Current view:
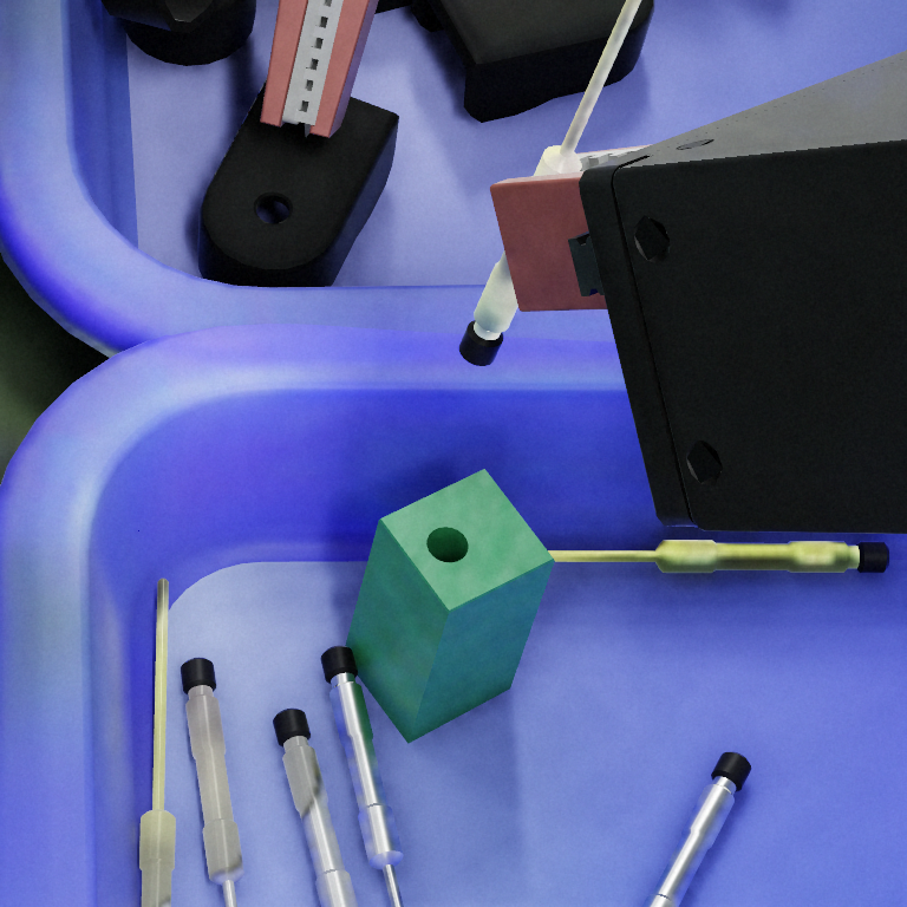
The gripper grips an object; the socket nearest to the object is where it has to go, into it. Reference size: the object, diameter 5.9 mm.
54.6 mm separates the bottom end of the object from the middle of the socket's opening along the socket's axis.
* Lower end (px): (475, 355)
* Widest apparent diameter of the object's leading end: 38 px
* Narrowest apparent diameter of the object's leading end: 25 px
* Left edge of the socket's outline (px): (427, 538)
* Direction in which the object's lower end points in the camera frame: [-0.30, 0.66, 0.69]
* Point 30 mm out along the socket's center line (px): (478, 443)
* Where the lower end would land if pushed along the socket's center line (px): (420, 547)
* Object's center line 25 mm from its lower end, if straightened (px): (504, 256)
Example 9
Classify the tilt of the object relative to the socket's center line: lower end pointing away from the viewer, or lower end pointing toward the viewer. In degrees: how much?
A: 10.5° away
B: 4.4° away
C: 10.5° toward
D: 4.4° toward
C
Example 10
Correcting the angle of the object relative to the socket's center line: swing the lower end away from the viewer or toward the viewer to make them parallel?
Away
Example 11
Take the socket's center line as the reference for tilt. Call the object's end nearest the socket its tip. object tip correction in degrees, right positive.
5.8
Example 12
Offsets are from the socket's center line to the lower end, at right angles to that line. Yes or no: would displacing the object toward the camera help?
No
